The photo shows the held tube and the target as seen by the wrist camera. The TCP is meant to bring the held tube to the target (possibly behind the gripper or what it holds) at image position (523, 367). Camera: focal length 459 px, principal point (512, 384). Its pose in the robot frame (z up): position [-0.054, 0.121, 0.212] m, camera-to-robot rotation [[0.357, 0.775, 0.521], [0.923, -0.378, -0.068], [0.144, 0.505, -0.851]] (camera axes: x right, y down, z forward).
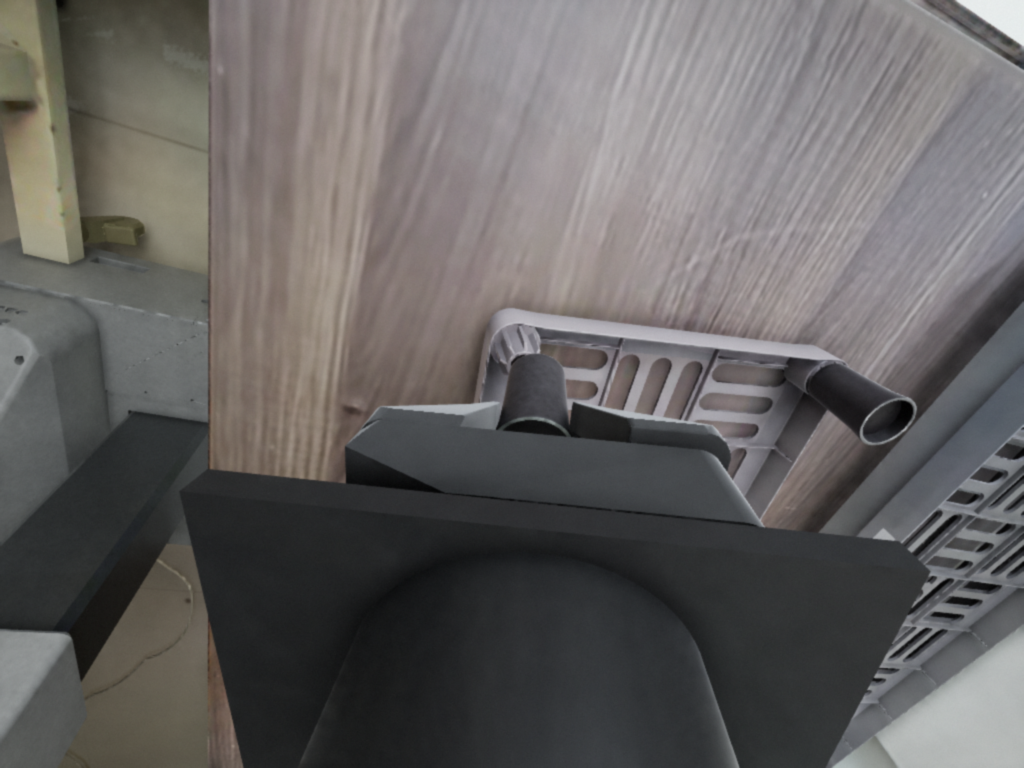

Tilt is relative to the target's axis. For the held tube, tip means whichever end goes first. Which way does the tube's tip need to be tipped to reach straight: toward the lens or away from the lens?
Away from the lens, by 4.2°.
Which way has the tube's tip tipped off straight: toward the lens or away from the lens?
Toward the lens, by 4.2°.
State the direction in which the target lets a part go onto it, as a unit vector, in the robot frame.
[0.00, 0.00, -1.00]
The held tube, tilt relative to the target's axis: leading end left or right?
right
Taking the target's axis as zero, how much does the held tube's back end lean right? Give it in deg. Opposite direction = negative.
-14.8
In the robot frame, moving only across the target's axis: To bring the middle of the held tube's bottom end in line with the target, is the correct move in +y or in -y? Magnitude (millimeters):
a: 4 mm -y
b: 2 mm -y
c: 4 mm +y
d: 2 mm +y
a
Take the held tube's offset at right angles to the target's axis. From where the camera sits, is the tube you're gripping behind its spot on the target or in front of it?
In front
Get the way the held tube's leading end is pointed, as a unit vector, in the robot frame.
[-0.06, 0.26, -0.96]
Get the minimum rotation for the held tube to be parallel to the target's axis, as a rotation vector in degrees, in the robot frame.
[-15, -3, 0]
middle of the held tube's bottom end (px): (537, 374)
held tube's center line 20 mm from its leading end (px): (535, 407)
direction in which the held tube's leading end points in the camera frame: [0.08, -0.63, 0.77]
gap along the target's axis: 11 mm
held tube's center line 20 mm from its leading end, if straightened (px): (547, 400)
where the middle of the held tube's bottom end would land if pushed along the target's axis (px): (532, 361)
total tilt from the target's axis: 15.4°
